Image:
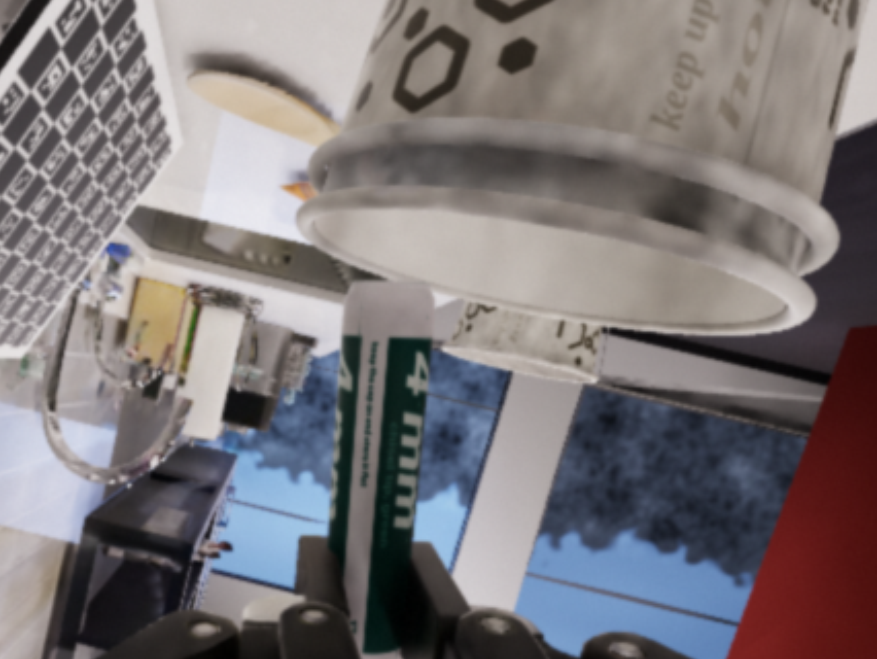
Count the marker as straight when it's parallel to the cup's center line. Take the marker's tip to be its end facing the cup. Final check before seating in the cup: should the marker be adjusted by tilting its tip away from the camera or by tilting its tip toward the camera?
It should be adjusted by tilting its tip 6° away from the camera.
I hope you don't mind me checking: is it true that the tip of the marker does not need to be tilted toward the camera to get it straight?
Yes
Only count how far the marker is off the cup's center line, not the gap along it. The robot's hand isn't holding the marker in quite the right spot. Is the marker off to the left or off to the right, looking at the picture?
It's off to the left.
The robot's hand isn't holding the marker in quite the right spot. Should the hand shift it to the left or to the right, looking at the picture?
It should shift it to the right.
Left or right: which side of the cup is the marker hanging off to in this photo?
left
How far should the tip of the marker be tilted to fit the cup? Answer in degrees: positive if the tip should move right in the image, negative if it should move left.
+10°
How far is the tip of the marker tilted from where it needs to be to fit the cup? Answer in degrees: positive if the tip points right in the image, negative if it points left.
-10°
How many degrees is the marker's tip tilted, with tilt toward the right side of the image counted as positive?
-10°
